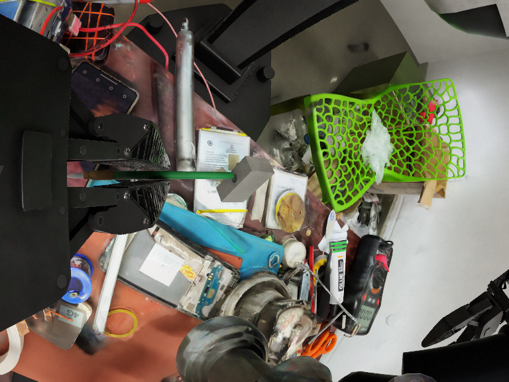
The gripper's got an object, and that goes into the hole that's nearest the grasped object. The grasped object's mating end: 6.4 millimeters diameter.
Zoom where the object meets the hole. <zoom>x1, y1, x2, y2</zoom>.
<zoom>180, 140, 280, 240</zoom>
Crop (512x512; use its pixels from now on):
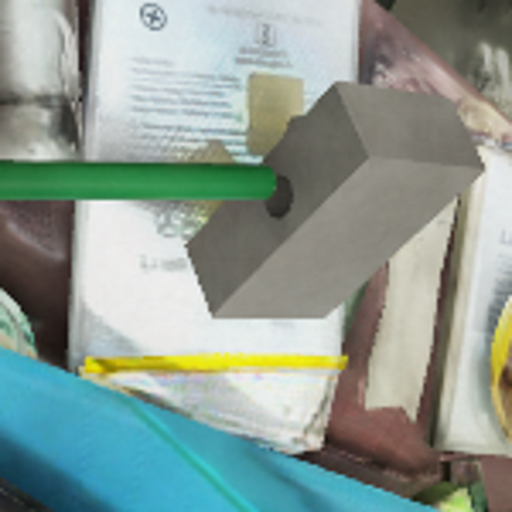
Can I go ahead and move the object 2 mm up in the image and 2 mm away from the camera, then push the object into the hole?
No. That move goes the wrong way. Tilt the object's back end 3.3° up in the image, pivoting on its leading end. Move the object 2 mm down in the image and 2 mm away from the camera. Then push it straight in.
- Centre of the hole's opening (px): (278, 196)
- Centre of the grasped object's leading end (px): (266, 182)
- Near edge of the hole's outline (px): (293, 198)
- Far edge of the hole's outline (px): (264, 195)
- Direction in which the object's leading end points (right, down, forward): [0.71, -0.03, 0.70]
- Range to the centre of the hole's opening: 24.8 cm
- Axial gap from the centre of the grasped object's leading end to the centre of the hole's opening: 4 mm
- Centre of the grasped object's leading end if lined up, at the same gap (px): (259, 195)
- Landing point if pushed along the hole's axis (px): (285, 183)
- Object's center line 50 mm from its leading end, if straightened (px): (22, 162)
